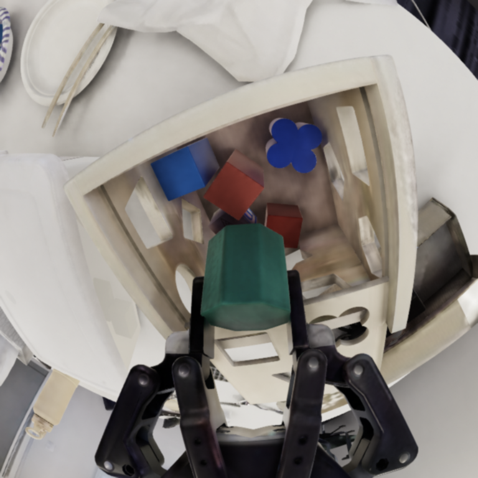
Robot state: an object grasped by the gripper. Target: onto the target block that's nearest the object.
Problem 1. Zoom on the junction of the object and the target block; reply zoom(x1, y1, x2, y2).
zoom(110, 60, 390, 340)
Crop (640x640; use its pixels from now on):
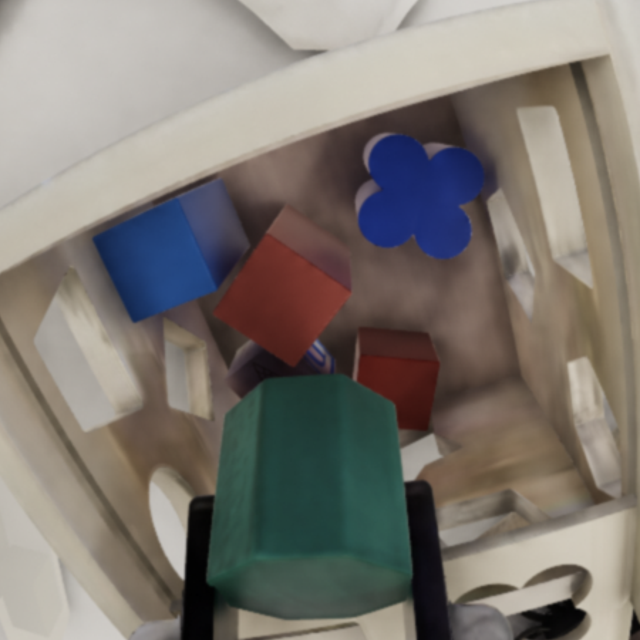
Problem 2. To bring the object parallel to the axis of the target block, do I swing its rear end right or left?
Left
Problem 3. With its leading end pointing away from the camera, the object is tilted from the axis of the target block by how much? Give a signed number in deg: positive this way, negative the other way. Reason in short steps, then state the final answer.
If it were straight, the object would be seen about 32° from end-on
It's seen about 54° from end-on
Its rear end leans 54 - 32 = 22° away from the camera, so its leading end points toward the camera
Final answer: -22
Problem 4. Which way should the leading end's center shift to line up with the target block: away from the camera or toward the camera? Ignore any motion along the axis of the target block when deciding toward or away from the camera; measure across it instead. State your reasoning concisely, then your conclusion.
Leading end at [311, 429], target block at [280, 303]
Gap along the axis ≈ 39.1 mm
Pushed straight on, it lands at [319, 359]
Its miss has a component of 46.7 px away from the camera
Scale that way ≈ 3.21 px/mm
Offset = 46.7 / 3.21 = 14.5 mm
Final answer: Toward
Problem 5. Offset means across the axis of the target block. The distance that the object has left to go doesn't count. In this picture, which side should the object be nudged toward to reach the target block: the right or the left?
It should be nudged toward the left.
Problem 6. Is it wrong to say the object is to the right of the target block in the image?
No
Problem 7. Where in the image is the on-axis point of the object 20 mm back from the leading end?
[311, 505]
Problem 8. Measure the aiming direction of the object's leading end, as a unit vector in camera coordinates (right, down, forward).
[0.02, -0.79, 0.62]
